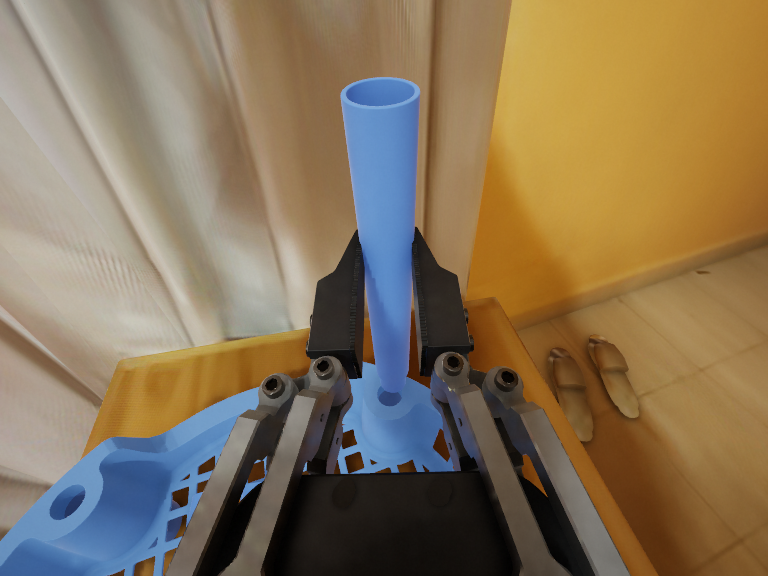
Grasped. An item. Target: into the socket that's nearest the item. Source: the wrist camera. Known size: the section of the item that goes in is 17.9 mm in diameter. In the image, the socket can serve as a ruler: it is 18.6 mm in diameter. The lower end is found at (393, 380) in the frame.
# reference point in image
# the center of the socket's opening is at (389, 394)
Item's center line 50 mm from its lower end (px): (391, 344)
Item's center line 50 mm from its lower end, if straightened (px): (391, 339)
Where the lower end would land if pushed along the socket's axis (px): (393, 394)
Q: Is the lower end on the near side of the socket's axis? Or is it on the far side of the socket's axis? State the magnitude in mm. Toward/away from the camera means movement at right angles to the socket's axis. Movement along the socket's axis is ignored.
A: Near side, 1 mm
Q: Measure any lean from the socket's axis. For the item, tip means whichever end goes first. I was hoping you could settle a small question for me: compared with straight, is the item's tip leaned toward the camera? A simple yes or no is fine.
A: No
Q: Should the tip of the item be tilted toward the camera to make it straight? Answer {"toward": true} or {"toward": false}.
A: {"toward": true}
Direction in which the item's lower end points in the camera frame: [0.04, 0.64, 0.77]
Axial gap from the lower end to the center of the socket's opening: 21 mm
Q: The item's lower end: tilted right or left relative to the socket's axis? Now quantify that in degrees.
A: 0°
